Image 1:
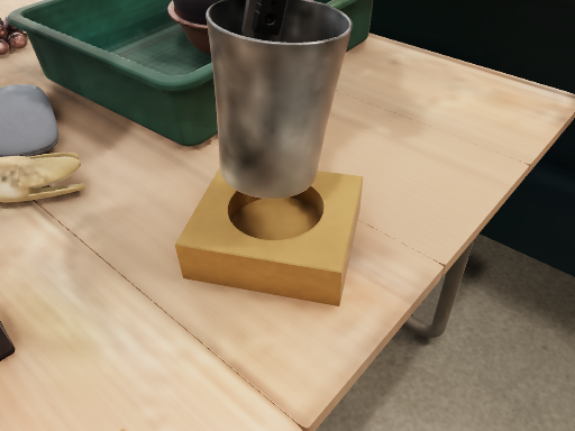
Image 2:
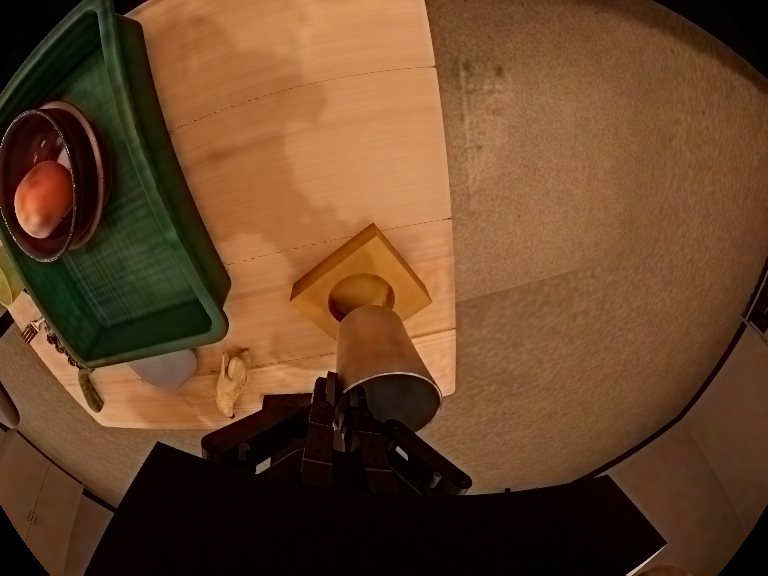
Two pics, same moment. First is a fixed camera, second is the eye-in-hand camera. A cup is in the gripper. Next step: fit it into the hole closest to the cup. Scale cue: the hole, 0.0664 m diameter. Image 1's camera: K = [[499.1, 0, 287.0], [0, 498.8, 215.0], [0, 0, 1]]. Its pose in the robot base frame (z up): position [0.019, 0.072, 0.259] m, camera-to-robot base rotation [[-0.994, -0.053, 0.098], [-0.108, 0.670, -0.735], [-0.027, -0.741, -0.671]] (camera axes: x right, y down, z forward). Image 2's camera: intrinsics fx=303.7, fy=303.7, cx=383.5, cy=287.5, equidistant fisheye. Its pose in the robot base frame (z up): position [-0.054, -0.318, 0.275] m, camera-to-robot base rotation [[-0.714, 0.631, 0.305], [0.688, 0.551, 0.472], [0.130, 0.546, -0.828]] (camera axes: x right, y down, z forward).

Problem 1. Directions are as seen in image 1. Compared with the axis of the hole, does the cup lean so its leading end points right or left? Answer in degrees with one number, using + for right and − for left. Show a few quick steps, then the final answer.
Leading end at (268, 171)
50 mm back along its center line: (273, 98)
If it were straight, that would be at (263, 100)
The difference has a component of 9.3 px right
At about 1.78 px/mm, that's 9.3 / 1.78 = 5.2 mm
Its back end leans asin(5.2 / 50) = 6° that way, so its leading end points left
=> -6

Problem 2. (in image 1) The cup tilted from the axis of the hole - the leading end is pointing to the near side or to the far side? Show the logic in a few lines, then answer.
Leading end at (268, 171)
50 mm back along its center line: (273, 98)
If it were straight, that would be at (263, 100)
The difference has a component of 1.9 px to the far side
At about 0.89 px/mm, that's 1.9 / 0.89 = 2.1 mm
Its back end leans asin(2.1 / 50) = 2° that way, so its leading end points to the near side
=> Near side

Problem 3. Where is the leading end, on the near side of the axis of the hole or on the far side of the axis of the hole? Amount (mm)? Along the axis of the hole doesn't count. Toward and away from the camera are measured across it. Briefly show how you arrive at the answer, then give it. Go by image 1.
Image 1: leading end at (268, 171), hole at (275, 206)
Image 2: leading end at (370, 332), hole at (361, 302)
Let g be the gap along the axis, d the offset away from image 1's camera, and s the offset to the right in image 1
s ≈ -3.4 mm
In image 1 it looks 22.2 mm out along the axis: 0.75 g + 0.66 d = 22.2
In image 2 it looks 28.2 mm out along the axis: 0.59 g - 0.51 d - 0.62 s = 28.2
Solving: g = 37.0 mm, d = -8.4 mm
=> Near side, 8.4 mm
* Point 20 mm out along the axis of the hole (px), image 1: (274, 183)
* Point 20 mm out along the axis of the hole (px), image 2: (363, 314)
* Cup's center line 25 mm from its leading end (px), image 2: (373, 349)
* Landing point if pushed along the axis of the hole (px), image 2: (366, 308)
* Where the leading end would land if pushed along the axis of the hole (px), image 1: (271, 215)

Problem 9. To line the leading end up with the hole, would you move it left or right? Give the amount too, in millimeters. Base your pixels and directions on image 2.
Left, 4.3 mm

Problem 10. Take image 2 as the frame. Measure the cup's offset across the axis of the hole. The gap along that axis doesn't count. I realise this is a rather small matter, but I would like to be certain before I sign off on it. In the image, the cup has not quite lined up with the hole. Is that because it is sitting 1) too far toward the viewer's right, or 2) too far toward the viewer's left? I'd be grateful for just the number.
1
